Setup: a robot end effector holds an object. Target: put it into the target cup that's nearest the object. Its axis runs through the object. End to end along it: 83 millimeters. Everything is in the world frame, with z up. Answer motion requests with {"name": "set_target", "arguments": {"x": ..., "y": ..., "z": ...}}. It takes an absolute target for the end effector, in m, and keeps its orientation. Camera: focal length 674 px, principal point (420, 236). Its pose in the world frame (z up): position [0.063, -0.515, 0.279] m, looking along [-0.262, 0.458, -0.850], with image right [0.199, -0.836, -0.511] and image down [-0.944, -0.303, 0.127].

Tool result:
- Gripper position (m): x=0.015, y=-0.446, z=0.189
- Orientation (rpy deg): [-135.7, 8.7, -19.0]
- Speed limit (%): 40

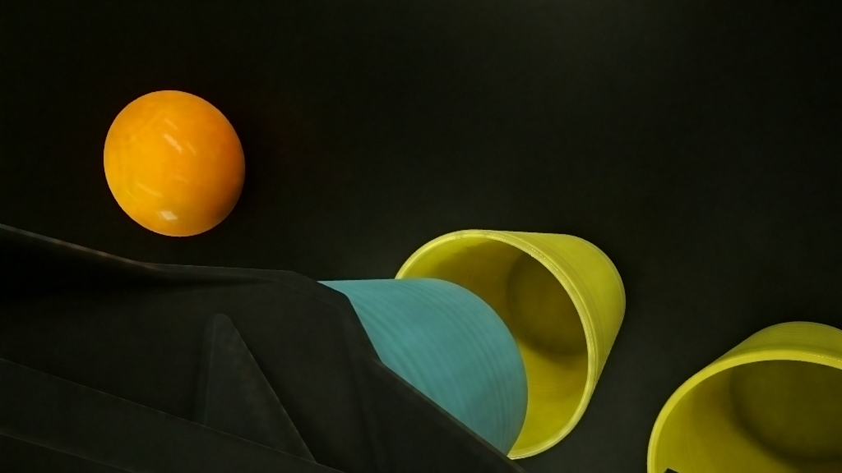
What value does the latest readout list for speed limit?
40%
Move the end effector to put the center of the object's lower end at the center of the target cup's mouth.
{"name": "set_target", "arguments": {"x": 0.010, "y": -0.440, "z": 0.148}}
